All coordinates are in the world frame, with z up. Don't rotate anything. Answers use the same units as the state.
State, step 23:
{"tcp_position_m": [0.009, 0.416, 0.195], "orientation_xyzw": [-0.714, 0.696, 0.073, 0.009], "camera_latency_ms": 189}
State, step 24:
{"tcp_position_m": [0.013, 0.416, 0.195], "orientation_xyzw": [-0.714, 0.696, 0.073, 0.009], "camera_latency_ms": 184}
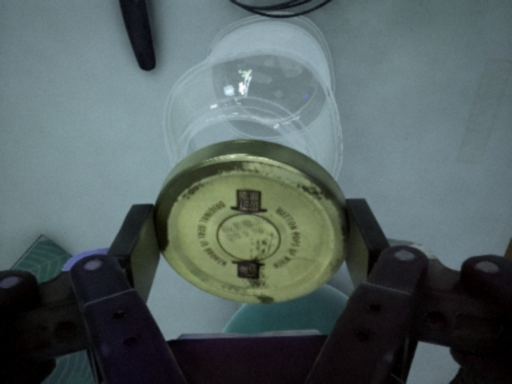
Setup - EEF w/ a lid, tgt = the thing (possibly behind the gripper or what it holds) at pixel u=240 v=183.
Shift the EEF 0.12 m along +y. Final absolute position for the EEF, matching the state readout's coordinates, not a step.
[0.013, 0.536, 0.195]
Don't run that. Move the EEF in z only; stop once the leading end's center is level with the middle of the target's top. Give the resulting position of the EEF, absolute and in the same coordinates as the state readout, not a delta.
[0.013, 0.416, 0.168]
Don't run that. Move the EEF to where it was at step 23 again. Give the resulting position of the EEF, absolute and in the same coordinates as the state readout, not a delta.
[0.009, 0.416, 0.195]
